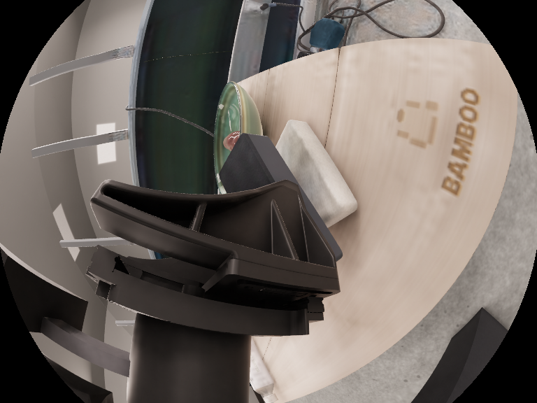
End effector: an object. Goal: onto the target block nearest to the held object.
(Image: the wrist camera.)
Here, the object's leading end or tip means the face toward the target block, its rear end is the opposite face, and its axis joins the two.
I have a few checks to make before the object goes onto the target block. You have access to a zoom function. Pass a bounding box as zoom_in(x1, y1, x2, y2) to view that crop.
zoom_in(200, 70, 510, 380)
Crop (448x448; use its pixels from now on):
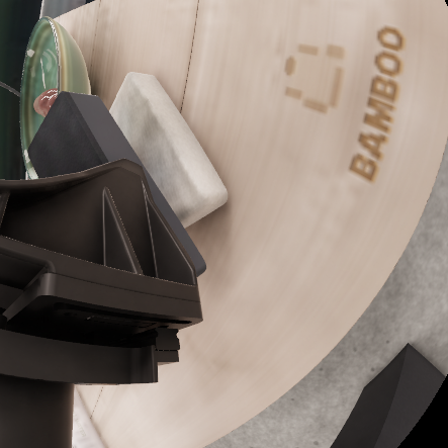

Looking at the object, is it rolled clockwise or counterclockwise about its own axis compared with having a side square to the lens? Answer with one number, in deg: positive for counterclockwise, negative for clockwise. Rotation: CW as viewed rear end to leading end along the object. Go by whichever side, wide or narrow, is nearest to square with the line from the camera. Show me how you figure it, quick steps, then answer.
Across its leading end, its midline runs from (75, 122) to (170, 289)
Square to the camera, that would run from (99, 98) to (135, 294)
So it's rolled about 27° counterclockwise
So: 27

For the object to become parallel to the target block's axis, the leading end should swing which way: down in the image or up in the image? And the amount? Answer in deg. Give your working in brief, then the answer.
Leading end at (118, 196)
10 mm back along its center line: (105, 198)
If it were straight, that would be at (102, 197)
The difference has a component of 0.7 px down in the image
At about 1.76 px/mm, that's 0.7 / 1.76 = 0.4 mm
Its rear end leans asin(0.4 / 10) = 2° that way, so its leading end points up in the image
So: 2 deg down

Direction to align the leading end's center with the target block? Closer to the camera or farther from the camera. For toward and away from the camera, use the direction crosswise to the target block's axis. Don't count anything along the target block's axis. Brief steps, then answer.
Leading end at (118, 196), target block at (136, 157)
Gap along the axis ≈ 18.8 mm
Pushed straight on, it lands at (144, 193)
Its miss has a component of 5.8 px closer to the camera
Scale that way ≈ 0.88 px/mm
Offset = 5.8 / 0.88 = 6.6 mm
So: Farther

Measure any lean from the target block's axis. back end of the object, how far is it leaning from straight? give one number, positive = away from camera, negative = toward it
-16°

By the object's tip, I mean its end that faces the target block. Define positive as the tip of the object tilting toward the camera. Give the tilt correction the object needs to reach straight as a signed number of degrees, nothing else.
16

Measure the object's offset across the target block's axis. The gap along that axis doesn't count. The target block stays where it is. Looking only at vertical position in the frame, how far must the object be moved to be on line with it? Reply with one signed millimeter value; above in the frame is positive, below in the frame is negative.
+22.7 mm

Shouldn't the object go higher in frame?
Yes

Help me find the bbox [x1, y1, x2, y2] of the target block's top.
[99, 73, 195, 239]

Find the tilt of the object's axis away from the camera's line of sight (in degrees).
45

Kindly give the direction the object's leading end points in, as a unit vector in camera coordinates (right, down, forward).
[0.75, -0.11, 0.65]

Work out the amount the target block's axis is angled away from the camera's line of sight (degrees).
57

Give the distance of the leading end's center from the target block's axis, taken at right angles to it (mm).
23.6
